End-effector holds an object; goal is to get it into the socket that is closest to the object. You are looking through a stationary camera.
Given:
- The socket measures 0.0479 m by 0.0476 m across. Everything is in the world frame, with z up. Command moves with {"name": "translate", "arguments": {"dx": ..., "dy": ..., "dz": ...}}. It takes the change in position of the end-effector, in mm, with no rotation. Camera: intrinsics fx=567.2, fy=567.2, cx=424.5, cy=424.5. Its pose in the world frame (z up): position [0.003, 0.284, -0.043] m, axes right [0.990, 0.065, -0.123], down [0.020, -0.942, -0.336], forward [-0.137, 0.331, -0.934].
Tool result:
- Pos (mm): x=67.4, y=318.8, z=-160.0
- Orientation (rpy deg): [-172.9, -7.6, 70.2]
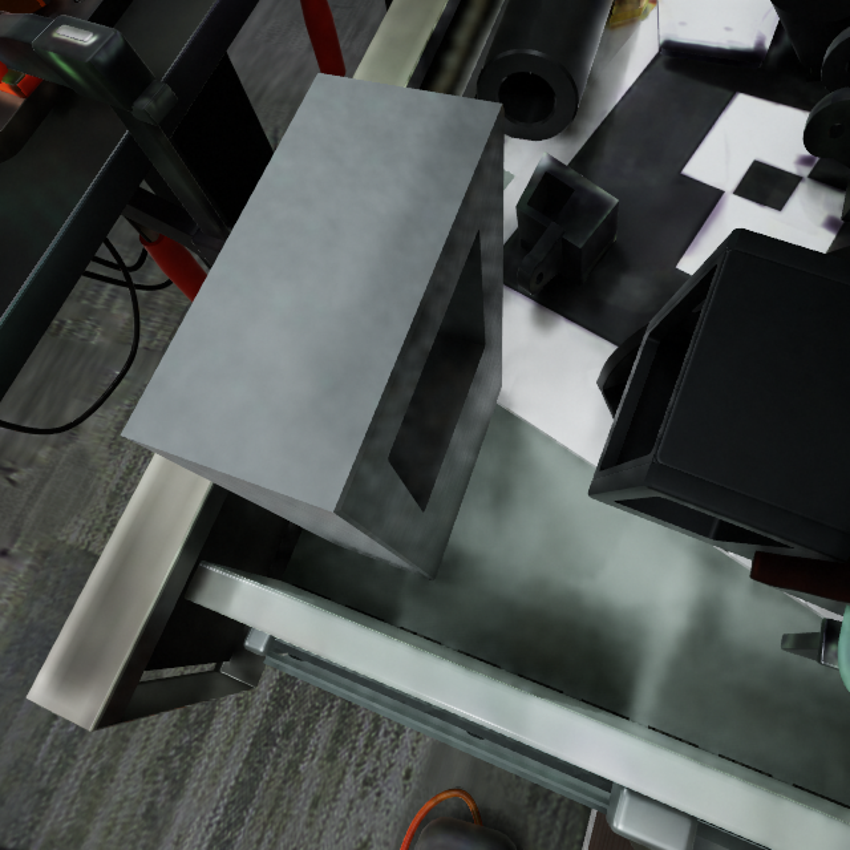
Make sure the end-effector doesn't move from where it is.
{"name": "translate", "arguments": {"dx": 0.0, "dy": 0.0, "dz": 0.0}}
